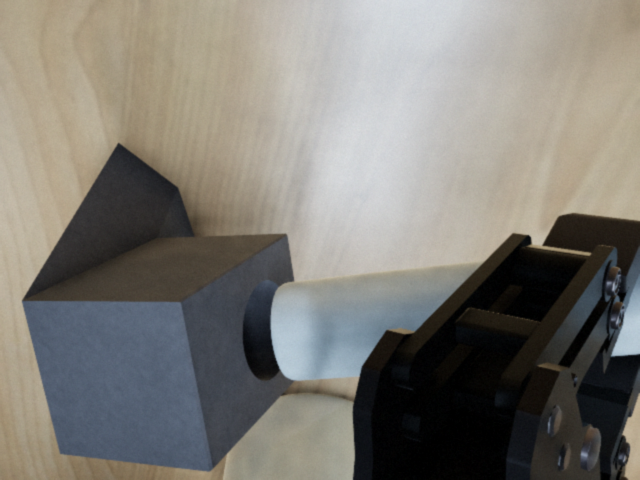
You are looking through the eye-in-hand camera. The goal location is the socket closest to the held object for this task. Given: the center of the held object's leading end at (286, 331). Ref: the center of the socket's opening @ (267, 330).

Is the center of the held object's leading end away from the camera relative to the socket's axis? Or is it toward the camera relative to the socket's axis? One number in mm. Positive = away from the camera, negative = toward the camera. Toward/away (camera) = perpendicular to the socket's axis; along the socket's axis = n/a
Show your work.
Leading end at (286, 331), socket at (267, 330)
Gap along the axis ≈ 9.7 mm
Pushed straight in, it lands at (252, 330)
Its miss has a component of 15.6 px toward the camera
Scale that way ≈ 1.85 px/mm
Offset = 15.6 / 1.85 = 8.4 mm
Final answer: -8.4
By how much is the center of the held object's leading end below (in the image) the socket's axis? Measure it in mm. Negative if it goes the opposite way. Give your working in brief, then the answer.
Leading end at (286, 331), socket at (267, 330)
Gap along the axis ≈ 9.7 mm
Pushed straight in, it lands at (252, 330)
Its miss has a component of 1.1 px down in the image
Scale that way ≈ 3.88 px/mm
Offset = 1.1 / 3.88 = 0.3 mm
Final answer: 0.3
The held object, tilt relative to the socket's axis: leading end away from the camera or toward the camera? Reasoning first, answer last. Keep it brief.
If it were straight, the held object would be seen about 63° from end-on
It's seen about 70° from end-on
Its back end leans 70 - 63 = 7° away from the camera, so its leading end points toward the camera
Final answer: toward
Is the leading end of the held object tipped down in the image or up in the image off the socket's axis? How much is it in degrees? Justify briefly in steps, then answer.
Leading end at (286, 331)
20 mm back along its center line: (363, 324)
If it were straight, that would be at (361, 333)
The difference has a component of 9.3 px up in the image
At about 4.2 px/mm, that's 9.3 / 4.2 = 2.2 mm
Its back end leans asin(2.2 / 20) = 6° that way, so its leading end points down in the image
Final answer: down, 6°
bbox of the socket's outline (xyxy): [242, 280, 289, 380]
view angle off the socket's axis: 62°
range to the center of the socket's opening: 19.3 cm
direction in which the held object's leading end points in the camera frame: [-0.95, 0.12, 0.28]
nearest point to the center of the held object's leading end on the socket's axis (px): (300, 330)
